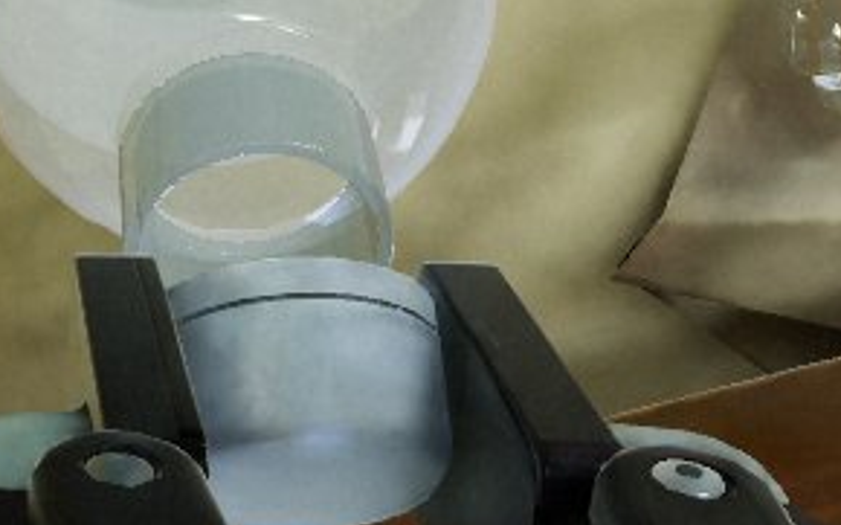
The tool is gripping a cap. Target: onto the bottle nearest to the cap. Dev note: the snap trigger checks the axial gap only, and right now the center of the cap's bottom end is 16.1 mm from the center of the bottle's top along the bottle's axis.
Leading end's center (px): (281, 323)
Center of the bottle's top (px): (258, 252)
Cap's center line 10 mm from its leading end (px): (292, 429)
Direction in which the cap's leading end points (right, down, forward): [-0.01, -0.86, 0.51]
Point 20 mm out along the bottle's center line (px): (277, 391)
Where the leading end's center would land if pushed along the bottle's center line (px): (265, 215)
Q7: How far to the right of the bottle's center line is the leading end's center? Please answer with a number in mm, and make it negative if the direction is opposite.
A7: +1
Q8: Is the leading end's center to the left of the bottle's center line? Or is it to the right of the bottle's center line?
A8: Right
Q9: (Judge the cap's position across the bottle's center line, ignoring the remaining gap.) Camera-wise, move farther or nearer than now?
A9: Farther
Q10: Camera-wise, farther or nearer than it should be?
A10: Nearer
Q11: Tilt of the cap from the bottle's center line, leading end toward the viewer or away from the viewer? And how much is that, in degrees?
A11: 25 deg toward
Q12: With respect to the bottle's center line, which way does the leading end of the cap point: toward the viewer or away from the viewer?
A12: Toward
